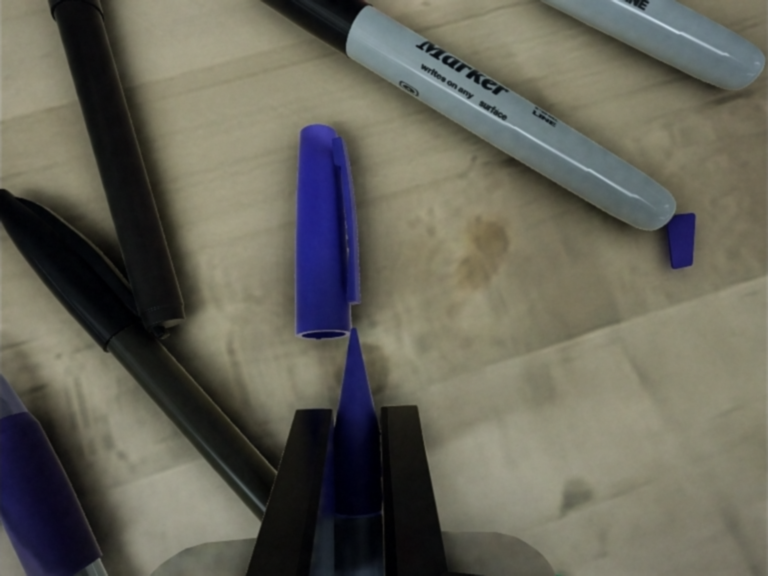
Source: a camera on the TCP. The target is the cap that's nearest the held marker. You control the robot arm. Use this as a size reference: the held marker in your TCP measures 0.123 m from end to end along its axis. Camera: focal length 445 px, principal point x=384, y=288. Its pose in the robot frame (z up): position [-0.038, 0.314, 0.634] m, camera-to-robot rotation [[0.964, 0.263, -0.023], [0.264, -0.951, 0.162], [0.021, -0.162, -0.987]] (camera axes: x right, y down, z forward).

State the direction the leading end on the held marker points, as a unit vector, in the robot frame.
[-0.30, 0.95, -0.09]
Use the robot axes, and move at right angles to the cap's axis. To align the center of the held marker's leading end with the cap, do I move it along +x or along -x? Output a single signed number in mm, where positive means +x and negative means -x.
-6.1
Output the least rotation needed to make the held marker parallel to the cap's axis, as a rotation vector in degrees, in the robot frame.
[0, 0, 1]
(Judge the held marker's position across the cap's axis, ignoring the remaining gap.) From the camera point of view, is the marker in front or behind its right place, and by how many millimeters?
In front, 9.5 mm
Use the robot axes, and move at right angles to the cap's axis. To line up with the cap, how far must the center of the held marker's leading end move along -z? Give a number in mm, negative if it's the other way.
8.9
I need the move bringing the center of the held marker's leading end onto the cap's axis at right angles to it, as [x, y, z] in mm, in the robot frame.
[-6.1, -3.0, -8.9]
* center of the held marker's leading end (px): x=353, y=327
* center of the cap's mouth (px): x=323, y=335
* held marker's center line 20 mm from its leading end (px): x=356, y=437
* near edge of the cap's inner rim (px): x=323, y=331
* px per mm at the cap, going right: 4.8
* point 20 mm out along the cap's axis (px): x=326, y=434
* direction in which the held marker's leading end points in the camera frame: [-0.05, -0.97, 0.25]
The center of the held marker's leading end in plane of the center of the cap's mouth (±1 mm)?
yes
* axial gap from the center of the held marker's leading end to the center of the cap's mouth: 0.4 mm
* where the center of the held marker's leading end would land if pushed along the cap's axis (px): x=353, y=325
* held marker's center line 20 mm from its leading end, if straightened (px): x=358, y=437
